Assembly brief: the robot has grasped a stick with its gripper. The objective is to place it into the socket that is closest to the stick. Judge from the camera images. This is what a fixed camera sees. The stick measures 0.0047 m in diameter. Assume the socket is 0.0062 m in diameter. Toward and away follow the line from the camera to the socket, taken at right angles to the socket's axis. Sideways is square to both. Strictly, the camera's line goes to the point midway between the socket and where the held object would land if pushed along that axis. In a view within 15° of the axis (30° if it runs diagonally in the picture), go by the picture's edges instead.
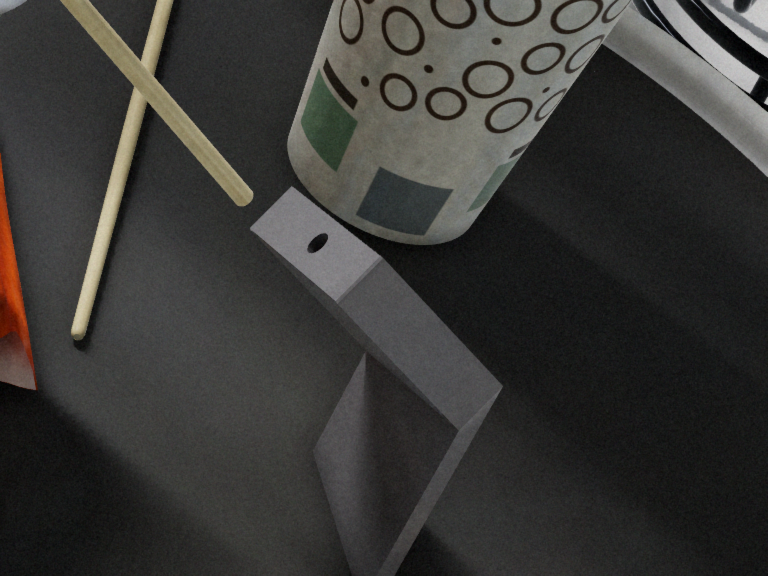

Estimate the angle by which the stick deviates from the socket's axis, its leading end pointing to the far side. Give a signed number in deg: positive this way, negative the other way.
3
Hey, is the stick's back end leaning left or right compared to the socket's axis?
right
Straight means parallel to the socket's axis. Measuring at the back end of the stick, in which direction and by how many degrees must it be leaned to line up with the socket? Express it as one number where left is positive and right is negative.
+3°
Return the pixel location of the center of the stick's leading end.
(246, 200)
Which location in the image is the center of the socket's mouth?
(317, 243)
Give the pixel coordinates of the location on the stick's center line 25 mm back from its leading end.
(183, 127)
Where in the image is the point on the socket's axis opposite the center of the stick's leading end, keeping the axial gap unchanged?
(262, 185)
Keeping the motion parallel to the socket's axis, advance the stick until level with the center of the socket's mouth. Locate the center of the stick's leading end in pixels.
(301, 258)
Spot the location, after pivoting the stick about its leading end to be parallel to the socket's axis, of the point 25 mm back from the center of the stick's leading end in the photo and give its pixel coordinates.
(178, 129)
